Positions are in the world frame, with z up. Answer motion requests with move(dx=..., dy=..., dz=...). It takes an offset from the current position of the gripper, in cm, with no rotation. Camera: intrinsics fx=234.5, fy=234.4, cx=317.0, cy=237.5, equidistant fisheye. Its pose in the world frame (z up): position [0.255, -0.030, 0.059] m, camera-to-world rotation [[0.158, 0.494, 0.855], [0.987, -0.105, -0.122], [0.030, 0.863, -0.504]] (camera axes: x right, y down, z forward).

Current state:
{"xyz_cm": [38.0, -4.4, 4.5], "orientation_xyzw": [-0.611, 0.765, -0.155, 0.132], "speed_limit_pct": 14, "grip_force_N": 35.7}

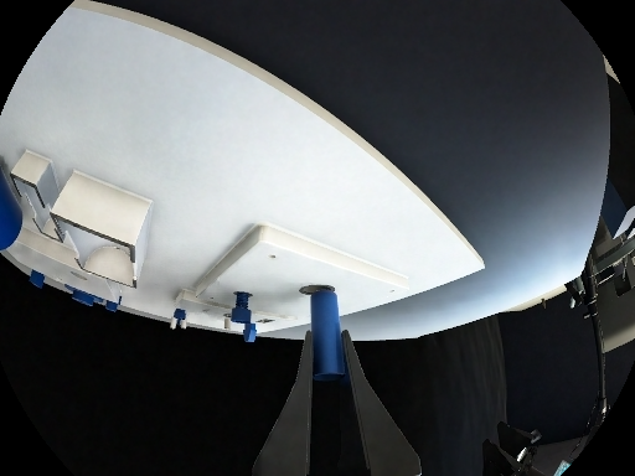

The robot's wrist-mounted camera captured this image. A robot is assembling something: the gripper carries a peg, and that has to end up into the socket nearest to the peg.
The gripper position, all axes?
[38.0, -4.4, 4.5]

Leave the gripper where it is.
move(dx=0.0, dy=0.0, dz=0.0)
